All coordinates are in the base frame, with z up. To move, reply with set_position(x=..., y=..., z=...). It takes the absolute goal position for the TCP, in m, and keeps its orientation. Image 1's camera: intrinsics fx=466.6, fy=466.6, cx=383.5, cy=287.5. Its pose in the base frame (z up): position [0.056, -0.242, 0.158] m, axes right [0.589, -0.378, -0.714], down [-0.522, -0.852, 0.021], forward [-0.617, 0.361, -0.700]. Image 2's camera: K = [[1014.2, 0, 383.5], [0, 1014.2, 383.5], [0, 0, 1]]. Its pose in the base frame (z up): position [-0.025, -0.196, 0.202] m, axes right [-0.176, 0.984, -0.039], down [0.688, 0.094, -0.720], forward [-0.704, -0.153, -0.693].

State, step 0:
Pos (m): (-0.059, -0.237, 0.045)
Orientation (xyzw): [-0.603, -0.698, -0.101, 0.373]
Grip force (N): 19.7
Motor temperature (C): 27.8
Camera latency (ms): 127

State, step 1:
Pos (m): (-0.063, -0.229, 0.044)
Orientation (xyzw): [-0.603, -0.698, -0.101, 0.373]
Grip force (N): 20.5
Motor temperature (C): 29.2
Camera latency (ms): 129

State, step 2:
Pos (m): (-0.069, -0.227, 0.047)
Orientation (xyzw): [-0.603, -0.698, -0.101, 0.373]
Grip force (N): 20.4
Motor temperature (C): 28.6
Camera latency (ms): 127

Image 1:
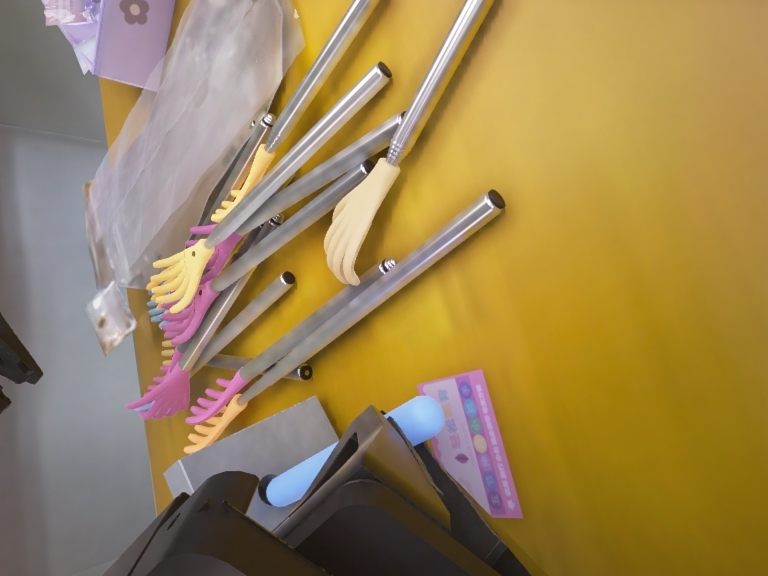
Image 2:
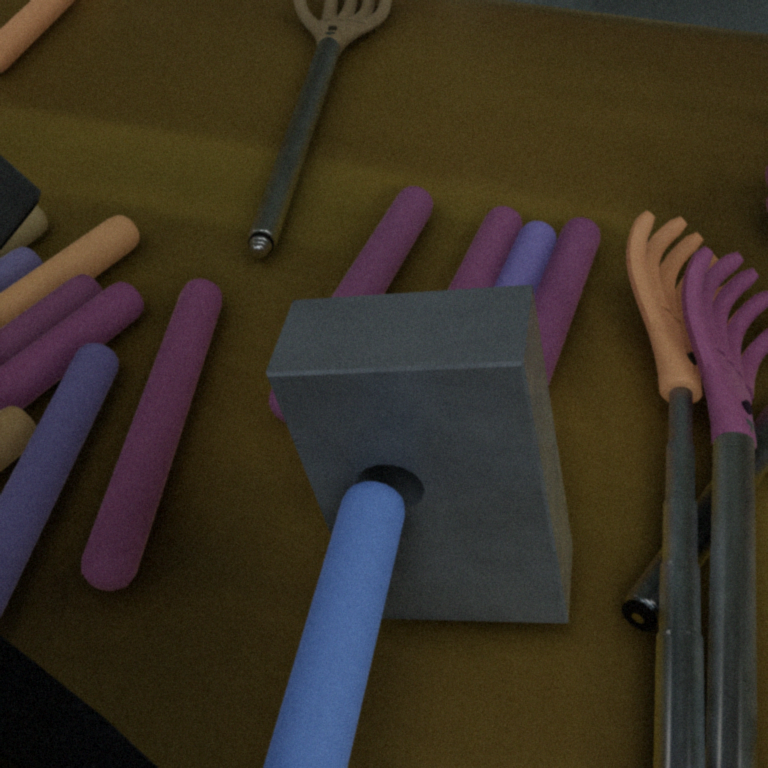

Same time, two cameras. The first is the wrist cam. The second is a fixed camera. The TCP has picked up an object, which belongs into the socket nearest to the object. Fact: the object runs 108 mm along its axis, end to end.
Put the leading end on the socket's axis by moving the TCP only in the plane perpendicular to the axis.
set_position(x=-0.069, y=-0.225, z=0.048)

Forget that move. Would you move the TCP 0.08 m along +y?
set_position(x=-0.069, y=-0.147, z=0.047)
